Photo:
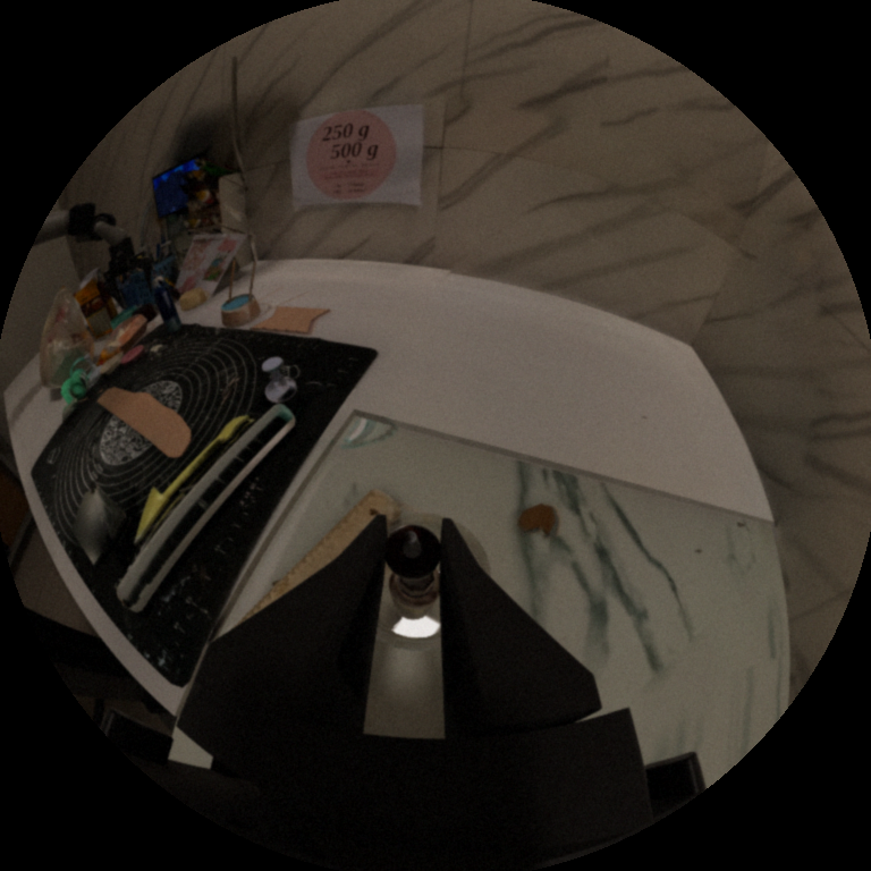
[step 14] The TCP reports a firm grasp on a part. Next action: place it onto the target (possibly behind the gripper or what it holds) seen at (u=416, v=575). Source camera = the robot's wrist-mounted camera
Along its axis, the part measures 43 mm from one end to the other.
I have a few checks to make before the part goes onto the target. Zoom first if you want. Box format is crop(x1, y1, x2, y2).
crop(330, 460, 520, 650)
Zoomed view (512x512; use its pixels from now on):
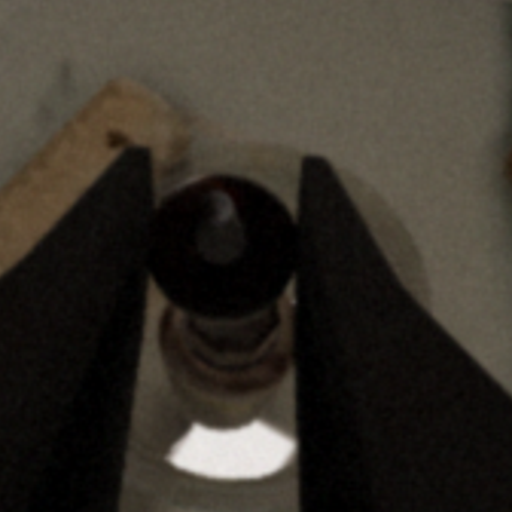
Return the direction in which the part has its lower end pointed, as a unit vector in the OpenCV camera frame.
[-0.05, 0.50, 0.87]
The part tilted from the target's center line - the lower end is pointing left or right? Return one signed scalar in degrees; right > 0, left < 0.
1.1
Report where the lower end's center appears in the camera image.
(223, 258)
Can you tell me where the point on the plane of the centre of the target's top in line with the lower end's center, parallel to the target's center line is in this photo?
(222, 285)
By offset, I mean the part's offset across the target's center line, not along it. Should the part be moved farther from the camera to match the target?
No
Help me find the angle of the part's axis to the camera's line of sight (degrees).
7.3 degrees
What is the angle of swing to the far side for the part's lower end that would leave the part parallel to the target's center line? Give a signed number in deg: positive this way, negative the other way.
-11.1
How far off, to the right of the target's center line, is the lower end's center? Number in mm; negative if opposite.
-2
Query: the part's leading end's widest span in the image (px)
138 px
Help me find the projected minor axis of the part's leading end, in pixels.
132 px
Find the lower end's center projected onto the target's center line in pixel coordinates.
(234, 284)
